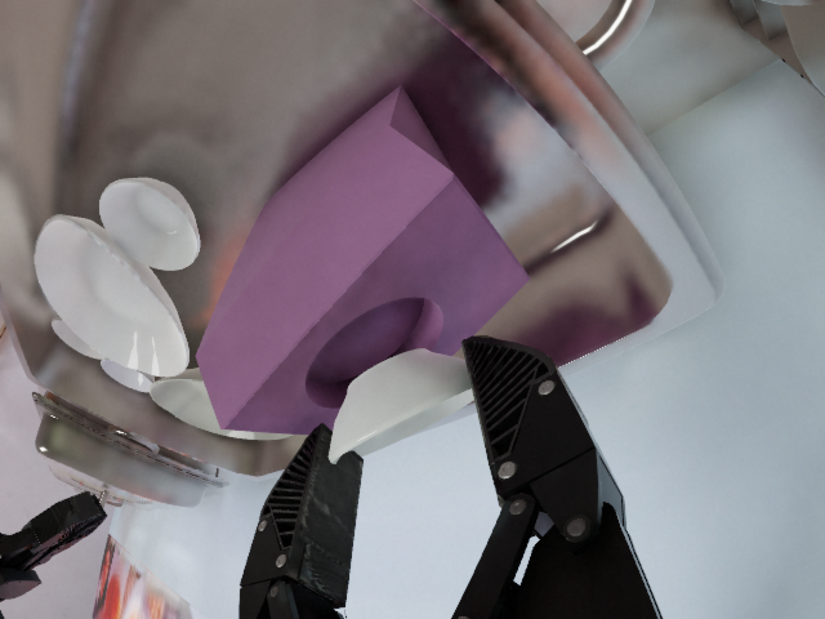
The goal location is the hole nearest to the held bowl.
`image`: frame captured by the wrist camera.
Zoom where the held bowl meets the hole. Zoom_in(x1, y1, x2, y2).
zoom_in(160, 240, 450, 530)
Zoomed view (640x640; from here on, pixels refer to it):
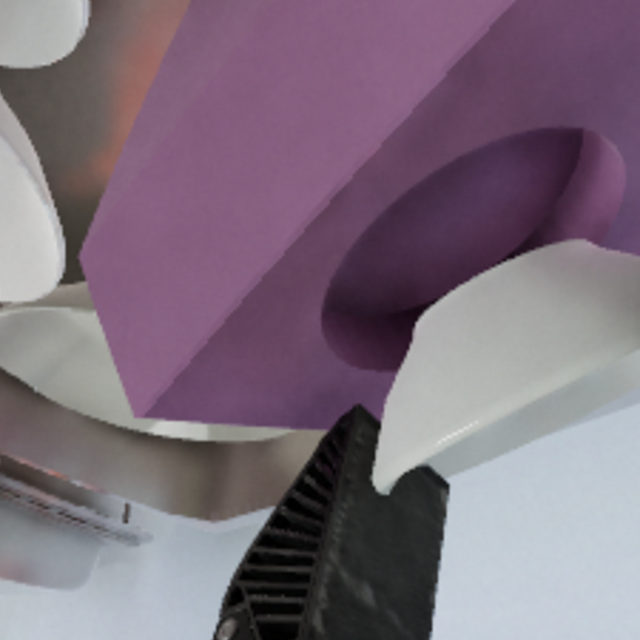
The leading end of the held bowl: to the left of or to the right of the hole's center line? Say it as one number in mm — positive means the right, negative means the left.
0
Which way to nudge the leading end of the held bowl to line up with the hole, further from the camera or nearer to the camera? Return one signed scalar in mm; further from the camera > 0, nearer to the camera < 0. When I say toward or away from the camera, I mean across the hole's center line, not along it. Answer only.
-3
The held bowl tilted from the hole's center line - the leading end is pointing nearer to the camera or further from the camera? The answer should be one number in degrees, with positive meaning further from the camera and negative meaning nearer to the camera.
-13
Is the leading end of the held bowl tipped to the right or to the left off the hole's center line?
right
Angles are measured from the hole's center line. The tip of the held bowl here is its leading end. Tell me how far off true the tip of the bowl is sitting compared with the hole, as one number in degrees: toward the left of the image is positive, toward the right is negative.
-8°
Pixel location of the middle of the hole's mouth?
(481,260)
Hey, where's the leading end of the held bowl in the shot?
(504,290)
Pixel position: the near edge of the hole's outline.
(424,178)
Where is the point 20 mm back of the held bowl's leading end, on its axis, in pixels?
(555,389)
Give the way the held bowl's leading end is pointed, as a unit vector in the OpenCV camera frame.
[-0.45, -0.83, 0.33]
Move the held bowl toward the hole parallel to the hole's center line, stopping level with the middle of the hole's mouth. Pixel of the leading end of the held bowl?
(487,266)
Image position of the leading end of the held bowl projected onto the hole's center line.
(498,285)
